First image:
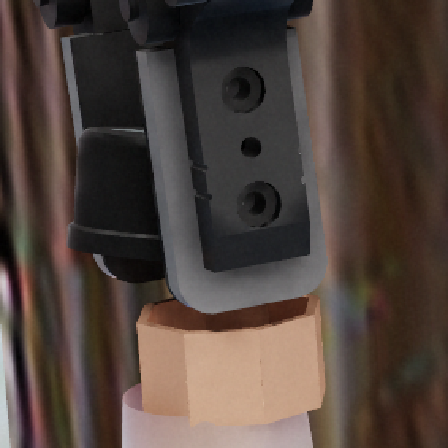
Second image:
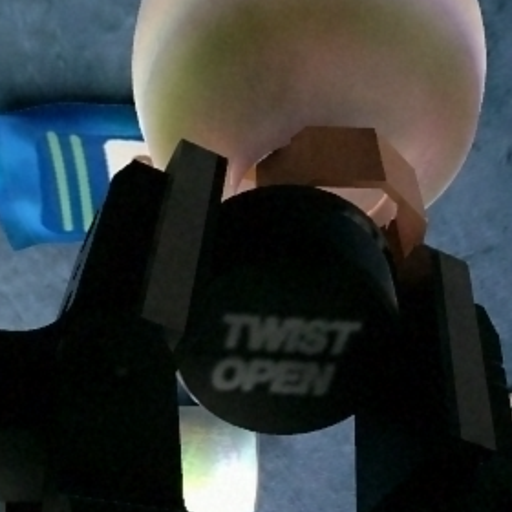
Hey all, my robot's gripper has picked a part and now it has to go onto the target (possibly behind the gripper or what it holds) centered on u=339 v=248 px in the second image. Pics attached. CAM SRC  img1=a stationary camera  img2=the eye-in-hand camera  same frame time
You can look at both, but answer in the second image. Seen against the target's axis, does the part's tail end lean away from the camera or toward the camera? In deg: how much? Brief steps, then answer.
Leading end at [283, 285]
10 mm back along its center line: [286, 323]
If it were straight, that would be at [287, 333]
The difference has a component of 9.4 px toward the camera
At about 5.05 px/mm, that's 9.4 / 5.05 = 1.9 mm
Its tail end leans asin(1.9 / 10) = 11° that way, so its leading end points away from the camera
So: Toward, 11 degrees
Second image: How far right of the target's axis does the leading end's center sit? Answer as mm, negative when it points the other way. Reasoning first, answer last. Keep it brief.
Leading end at [283, 285], target at [339, 248]
Gap along the axis ≈ 7.5 mm
Pushed straight on, it lands at [280, 252]
Its miss has a component of 59.0 px left
Scale that way ≈ 6.56 px/mm
Offset = 59.0 / 6.56 = 9.0 mm
So: -9.0
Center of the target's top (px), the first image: [228, 309]
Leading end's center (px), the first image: [179, 251]
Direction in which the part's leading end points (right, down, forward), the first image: [-0.05, 1.00, 0.08]
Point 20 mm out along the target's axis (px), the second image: [354, 342]
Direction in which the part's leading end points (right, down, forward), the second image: [-0.02, -0.55, 0.83]
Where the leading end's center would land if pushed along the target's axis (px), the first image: [183, 302]
